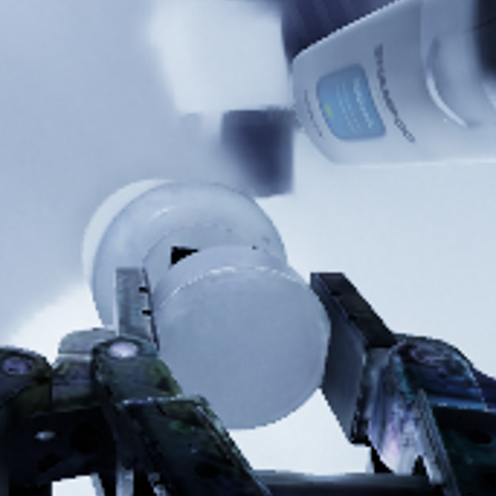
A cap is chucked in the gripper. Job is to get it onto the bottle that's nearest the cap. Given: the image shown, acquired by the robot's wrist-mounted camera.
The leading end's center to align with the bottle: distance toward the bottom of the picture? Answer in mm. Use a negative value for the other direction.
-4
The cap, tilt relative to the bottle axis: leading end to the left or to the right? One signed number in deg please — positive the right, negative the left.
3
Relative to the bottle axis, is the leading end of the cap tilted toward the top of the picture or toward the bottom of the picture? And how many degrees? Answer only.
up, 15 degrees
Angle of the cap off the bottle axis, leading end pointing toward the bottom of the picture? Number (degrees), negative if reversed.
-15
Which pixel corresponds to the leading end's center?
(224, 318)
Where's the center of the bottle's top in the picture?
(208, 292)
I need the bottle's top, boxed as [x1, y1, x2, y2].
[144, 227, 272, 354]
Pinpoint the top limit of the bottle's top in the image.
(210, 227)
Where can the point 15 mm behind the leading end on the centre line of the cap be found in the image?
(236, 350)
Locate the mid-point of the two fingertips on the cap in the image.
(222, 308)
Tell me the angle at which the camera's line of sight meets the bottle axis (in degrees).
15 degrees
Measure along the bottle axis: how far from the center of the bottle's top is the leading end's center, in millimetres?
Hard to tell at this size: about 5 to 24 mm. A closer look would help.
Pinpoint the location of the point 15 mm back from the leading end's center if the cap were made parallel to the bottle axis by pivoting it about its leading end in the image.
(241, 332)
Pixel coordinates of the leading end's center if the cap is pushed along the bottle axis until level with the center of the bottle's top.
(211, 307)
